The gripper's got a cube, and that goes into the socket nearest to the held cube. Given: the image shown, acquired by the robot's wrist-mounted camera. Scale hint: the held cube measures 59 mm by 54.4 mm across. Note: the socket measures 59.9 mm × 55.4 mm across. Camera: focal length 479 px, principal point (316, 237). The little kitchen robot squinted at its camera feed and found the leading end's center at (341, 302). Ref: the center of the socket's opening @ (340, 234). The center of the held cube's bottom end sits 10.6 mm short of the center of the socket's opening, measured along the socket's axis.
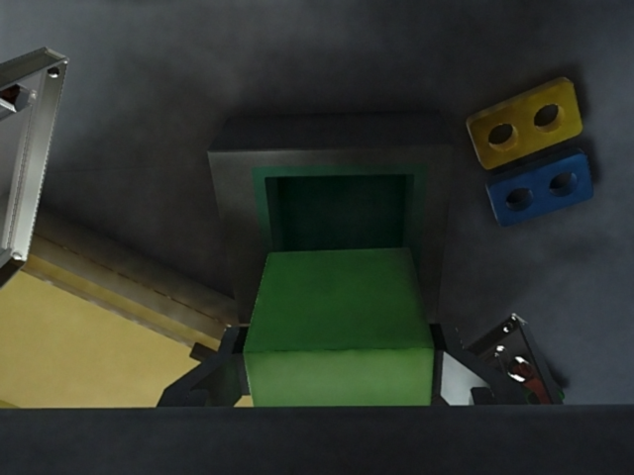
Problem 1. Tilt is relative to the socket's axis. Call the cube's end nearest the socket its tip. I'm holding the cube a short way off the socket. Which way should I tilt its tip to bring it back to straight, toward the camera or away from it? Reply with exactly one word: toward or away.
toward

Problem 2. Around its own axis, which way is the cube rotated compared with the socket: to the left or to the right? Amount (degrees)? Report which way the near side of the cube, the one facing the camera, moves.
Left, 1 deg

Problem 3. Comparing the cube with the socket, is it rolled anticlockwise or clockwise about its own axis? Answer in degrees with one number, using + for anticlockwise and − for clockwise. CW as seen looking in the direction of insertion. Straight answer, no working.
+1

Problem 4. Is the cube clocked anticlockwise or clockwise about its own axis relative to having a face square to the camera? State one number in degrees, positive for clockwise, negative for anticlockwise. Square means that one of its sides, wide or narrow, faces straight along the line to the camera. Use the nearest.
-2

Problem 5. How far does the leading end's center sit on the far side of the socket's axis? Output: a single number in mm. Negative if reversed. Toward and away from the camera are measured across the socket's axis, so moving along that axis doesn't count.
+29.1

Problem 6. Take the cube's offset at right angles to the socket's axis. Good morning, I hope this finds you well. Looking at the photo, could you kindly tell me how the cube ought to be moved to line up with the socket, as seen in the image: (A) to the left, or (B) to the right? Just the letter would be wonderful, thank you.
A

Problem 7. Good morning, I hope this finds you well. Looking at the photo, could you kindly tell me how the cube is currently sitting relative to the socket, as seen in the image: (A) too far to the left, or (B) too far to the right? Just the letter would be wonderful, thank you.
B
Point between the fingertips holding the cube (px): (339, 337)
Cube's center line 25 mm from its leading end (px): (341, 339)
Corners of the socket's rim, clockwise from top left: (264, 176), (414, 173), (407, 284), (277, 285)
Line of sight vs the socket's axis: 32 deg
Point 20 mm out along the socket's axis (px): (339, 261)
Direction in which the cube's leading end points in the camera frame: [0.04, -0.48, 0.88]
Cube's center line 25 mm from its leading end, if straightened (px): (340, 342)
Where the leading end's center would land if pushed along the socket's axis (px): (341, 287)
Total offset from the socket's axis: 29.1 mm
